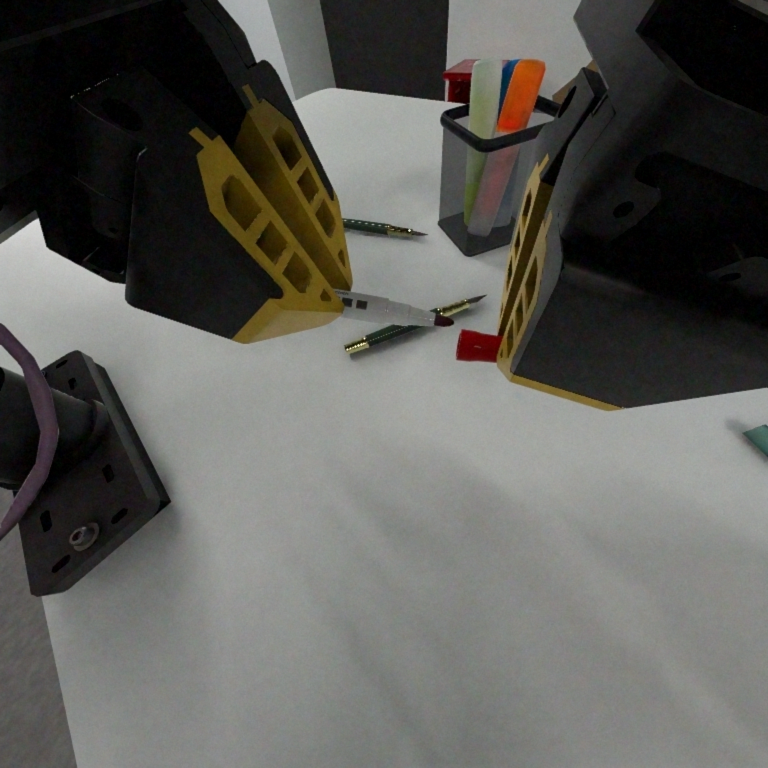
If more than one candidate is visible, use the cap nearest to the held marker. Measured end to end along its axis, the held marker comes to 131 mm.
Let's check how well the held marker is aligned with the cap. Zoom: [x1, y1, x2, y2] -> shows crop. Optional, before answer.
[370, 260, 490, 380]
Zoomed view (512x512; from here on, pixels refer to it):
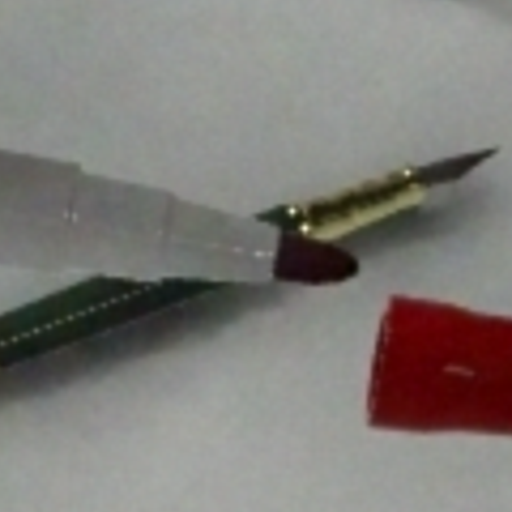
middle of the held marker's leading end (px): [358, 269]
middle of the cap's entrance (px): [376, 361]
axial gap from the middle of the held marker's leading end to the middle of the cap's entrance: 3.5 mm
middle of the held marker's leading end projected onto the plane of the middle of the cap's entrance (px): [394, 273]
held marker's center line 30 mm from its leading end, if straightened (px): [67, 236]

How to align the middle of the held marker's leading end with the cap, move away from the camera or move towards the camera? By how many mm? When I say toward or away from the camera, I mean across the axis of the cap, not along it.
Hard to tell from this view: somewhere between 18.0 mm towards and 6.0 mm away. I'd look again from closer, or from another side.

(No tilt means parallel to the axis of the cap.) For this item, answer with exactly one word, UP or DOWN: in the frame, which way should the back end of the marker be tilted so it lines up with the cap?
DOWN
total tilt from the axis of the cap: 6 degrees
